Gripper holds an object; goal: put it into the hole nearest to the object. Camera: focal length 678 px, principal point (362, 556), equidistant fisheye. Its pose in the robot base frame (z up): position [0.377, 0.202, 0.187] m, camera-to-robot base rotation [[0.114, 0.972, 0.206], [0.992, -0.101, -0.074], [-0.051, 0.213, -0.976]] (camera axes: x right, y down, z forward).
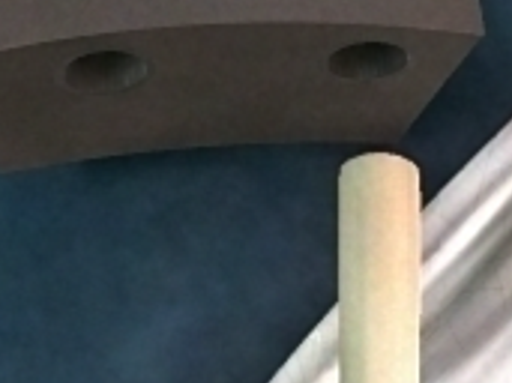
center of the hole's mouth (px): (367, 61)
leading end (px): (379, 160)
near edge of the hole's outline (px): (365, 42)
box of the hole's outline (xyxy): [326, 41, 408, 79]
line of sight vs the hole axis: 60°
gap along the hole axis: 23.8 mm
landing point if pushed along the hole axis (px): (369, 65)
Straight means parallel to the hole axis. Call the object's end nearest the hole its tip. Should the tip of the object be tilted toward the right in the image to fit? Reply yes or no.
no
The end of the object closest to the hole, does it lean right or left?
It leans right.
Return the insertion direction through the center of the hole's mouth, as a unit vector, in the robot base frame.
[-1.00, 0.03, 0.00]
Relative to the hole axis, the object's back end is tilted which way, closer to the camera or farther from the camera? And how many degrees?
farther, 4°
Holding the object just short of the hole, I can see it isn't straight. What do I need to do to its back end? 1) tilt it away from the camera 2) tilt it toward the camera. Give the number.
2
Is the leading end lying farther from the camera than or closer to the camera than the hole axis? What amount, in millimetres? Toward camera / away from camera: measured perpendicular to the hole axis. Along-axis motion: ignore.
farther, 1.9 mm
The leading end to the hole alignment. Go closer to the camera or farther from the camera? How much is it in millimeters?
closer, 1.9 mm
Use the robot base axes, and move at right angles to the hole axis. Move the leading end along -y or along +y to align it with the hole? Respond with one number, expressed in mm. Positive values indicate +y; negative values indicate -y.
-0.2
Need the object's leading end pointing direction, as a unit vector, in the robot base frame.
[-0.99, 0.12, 0.07]
